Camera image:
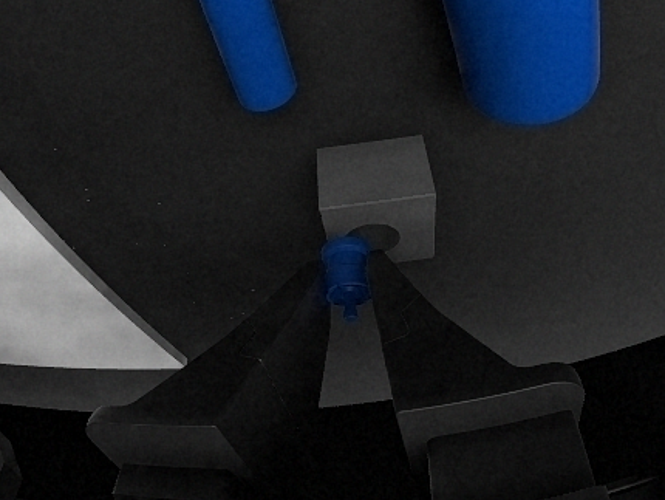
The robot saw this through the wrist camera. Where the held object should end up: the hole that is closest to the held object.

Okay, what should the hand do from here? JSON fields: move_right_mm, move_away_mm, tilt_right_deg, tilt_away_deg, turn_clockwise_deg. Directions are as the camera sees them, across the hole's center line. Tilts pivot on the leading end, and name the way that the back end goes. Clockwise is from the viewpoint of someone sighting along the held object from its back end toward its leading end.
{"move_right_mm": 7.5, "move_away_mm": 1.7, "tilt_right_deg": 0, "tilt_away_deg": 1, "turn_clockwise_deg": 0}

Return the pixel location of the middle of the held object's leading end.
(346, 249)

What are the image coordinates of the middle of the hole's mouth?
(371, 240)

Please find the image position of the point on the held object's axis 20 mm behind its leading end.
(350, 311)

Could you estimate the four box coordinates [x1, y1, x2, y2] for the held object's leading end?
[321, 235, 371, 263]

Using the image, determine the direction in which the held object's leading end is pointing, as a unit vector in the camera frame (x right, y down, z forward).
[-0.03, -0.69, 0.73]

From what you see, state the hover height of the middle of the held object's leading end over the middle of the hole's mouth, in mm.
3.6 mm

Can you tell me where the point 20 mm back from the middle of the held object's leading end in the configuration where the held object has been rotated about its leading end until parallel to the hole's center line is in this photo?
(351, 312)

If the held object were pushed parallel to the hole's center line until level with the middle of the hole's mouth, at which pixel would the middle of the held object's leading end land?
(345, 239)
